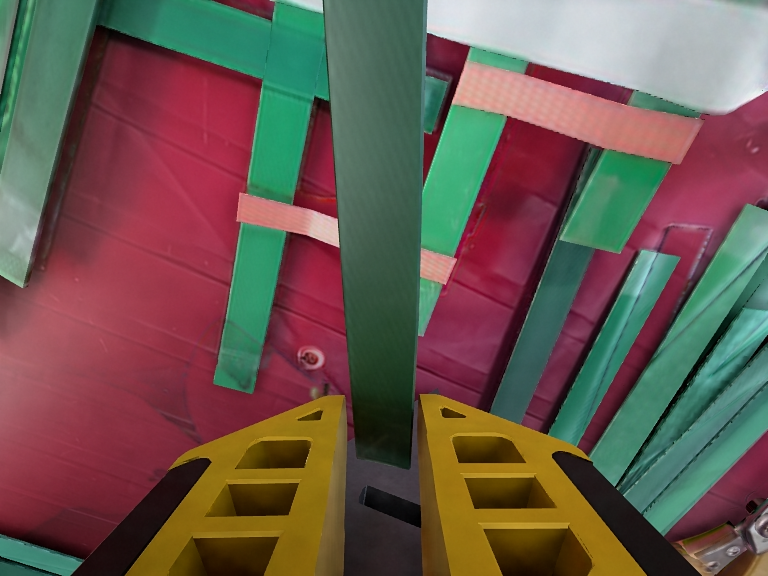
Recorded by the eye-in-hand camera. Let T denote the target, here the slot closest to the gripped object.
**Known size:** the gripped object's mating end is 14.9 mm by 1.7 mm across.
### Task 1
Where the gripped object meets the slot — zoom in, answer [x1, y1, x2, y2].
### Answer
[150, 136, 590, 576]
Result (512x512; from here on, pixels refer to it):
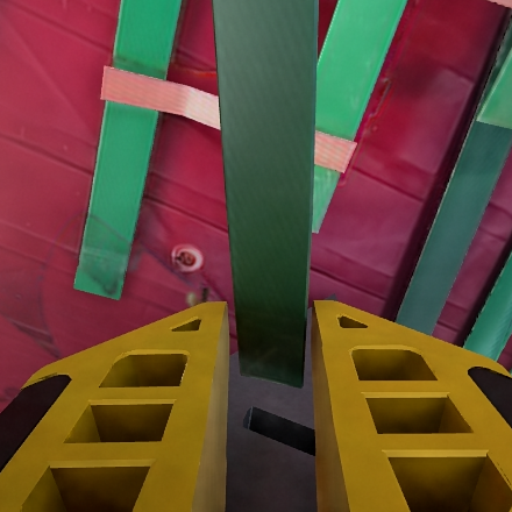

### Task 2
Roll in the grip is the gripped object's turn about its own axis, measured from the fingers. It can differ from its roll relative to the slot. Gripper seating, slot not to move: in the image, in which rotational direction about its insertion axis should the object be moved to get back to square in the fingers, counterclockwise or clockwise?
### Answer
Counterclockwise

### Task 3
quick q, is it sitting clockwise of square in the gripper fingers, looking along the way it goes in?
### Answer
yes

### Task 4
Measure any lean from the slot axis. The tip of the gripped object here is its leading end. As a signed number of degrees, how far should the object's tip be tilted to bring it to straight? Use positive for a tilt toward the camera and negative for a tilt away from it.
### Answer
+9°

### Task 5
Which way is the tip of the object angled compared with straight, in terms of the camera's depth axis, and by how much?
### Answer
Away from the camera, 9°

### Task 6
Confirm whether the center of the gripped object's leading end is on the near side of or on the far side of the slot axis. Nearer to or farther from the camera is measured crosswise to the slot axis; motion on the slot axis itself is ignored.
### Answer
near side

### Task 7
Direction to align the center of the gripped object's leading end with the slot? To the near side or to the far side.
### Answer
far side
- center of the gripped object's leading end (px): [271, 380]
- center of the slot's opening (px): [283, 430]
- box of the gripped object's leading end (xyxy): [239, 369, 304, 392]
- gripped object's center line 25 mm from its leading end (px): [266, 292]
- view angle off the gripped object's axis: 37°
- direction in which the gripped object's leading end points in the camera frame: [0.04, 0.87, 0.50]
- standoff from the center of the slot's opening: 23 mm
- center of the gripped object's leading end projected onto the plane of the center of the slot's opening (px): [257, 455]
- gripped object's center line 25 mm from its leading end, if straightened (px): [289, 283]
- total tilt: 12°
